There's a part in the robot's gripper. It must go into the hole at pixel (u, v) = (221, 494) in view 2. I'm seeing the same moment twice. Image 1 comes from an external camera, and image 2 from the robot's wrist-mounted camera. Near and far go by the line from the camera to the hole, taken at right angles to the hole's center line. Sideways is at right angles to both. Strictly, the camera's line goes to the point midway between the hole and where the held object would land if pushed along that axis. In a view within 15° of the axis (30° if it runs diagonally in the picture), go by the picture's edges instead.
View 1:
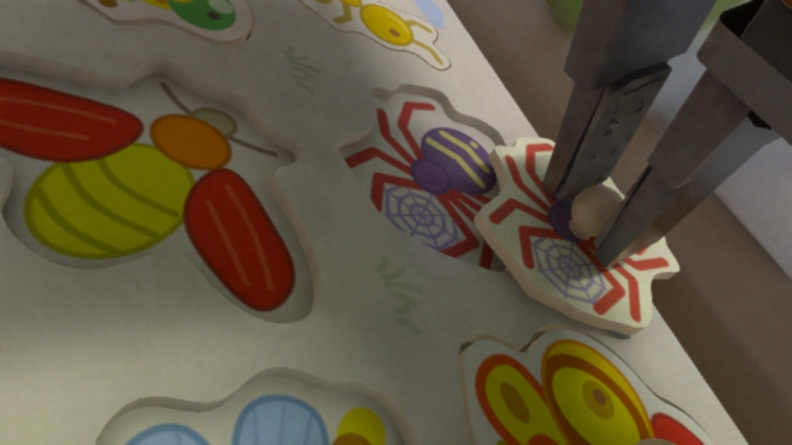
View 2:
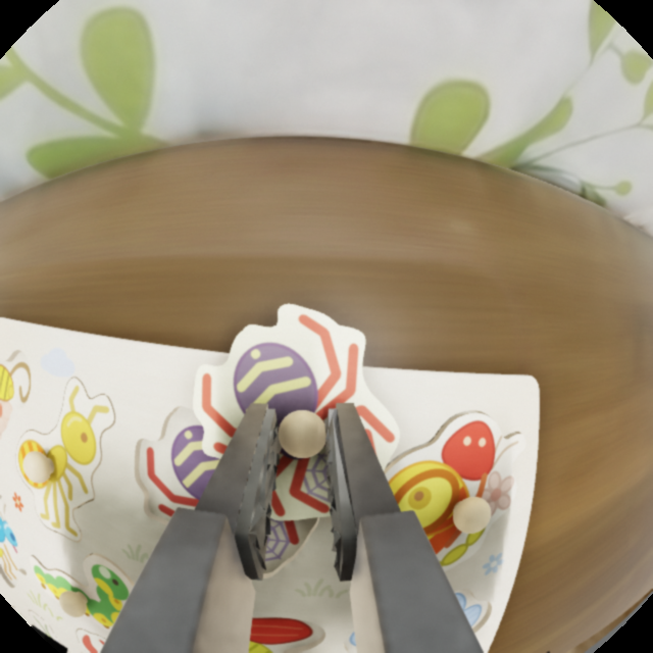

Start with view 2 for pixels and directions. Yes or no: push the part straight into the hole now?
No. Swing the part's rear end 3.4° toward the top of the picture, pivoting on its leading end. Move the part 24 mm to the left and 26 mm toward the bottom of the picture. Then slide it straight in.
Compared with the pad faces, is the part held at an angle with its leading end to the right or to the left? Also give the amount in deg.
Left, 0.6°
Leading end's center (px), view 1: [575, 230]
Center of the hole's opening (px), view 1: [457, 169]
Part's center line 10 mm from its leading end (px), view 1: [600, 206]
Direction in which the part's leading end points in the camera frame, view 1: [-0.42, 0.62, 0.66]
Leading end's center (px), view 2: [297, 415]
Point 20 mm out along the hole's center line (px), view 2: [201, 515]
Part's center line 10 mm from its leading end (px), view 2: [295, 419]
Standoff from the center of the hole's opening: 2 mm
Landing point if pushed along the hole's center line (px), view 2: [297, 415]
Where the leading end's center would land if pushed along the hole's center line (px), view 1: [570, 236]
